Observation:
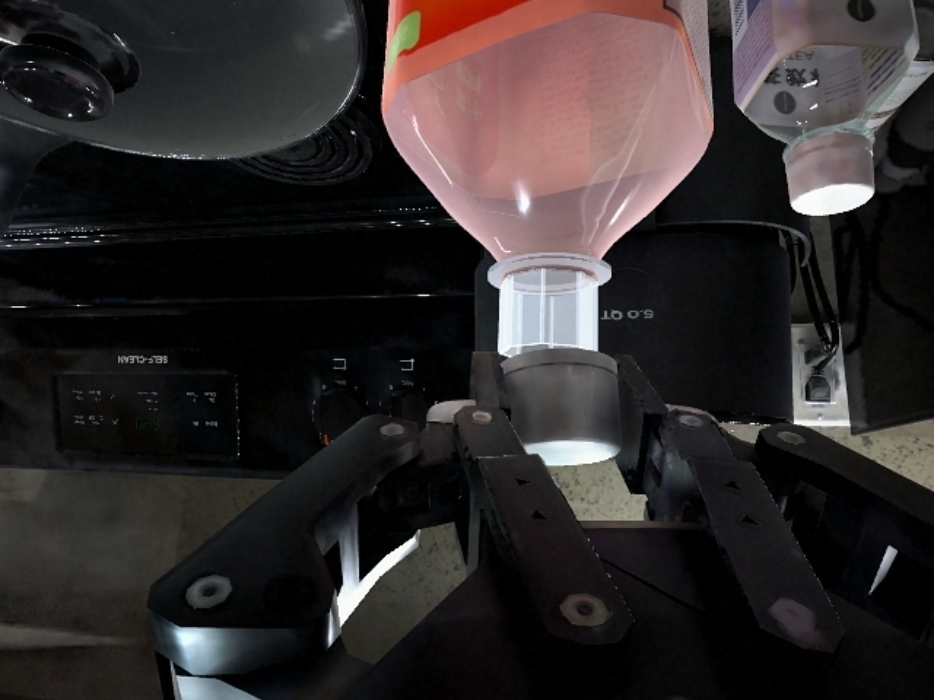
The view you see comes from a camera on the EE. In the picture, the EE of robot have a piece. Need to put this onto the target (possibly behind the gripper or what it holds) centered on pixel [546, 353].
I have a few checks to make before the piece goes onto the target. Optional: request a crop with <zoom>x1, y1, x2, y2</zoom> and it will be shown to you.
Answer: <zoom>440, 300, 640, 500</zoom>
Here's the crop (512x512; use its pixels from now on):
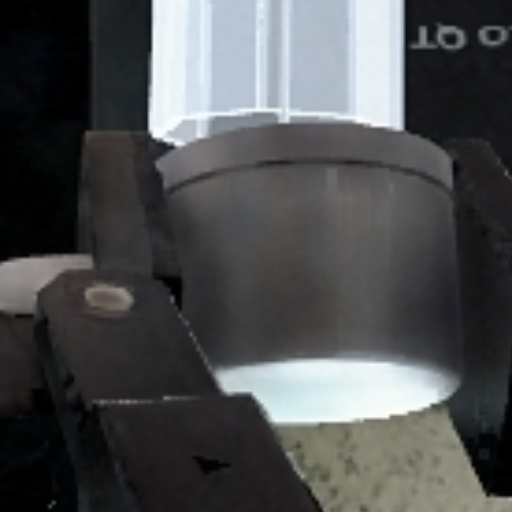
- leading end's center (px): [295, 174]
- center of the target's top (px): [272, 136]
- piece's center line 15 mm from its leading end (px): [304, 312]
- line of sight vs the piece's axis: 69°
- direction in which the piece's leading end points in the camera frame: [0.00, -0.92, 0.39]
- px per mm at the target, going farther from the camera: 1.9
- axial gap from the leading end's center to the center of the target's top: 3.9 mm
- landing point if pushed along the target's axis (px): [295, 137]
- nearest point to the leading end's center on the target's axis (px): [271, 173]

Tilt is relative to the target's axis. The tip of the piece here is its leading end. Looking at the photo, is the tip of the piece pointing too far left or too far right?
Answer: It's pointing too far left.

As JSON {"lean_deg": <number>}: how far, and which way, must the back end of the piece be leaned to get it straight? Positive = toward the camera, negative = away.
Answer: {"lean_deg": -11}

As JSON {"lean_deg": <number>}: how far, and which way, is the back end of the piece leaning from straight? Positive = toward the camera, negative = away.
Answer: {"lean_deg": 11}
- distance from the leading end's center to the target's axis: 2.5 mm
